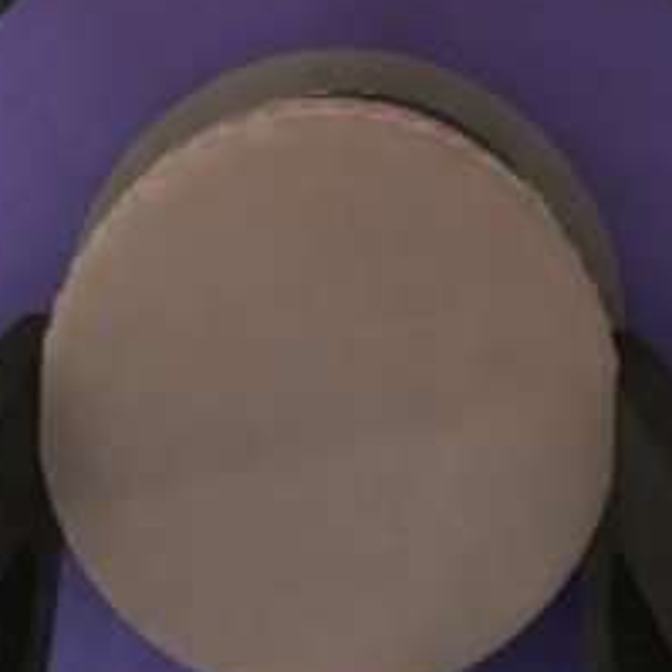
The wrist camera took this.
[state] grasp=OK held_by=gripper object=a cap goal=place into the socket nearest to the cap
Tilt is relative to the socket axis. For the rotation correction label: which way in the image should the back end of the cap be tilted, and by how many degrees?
Left, 4°
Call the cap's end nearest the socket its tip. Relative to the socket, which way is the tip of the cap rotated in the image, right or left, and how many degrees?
Left, 4 degrees
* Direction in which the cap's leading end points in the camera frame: [0.00, 0.02, 1.00]
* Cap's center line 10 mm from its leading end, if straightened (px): [319, 384]
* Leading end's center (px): [329, 361]
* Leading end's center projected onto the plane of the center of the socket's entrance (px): [341, 333]
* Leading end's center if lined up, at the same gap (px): [329, 358]
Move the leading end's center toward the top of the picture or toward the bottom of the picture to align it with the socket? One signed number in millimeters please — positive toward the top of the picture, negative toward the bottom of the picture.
0.2
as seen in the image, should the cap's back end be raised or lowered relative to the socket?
it should be raised.
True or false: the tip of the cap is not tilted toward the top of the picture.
False
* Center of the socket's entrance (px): [341, 330]
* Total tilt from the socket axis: 4°
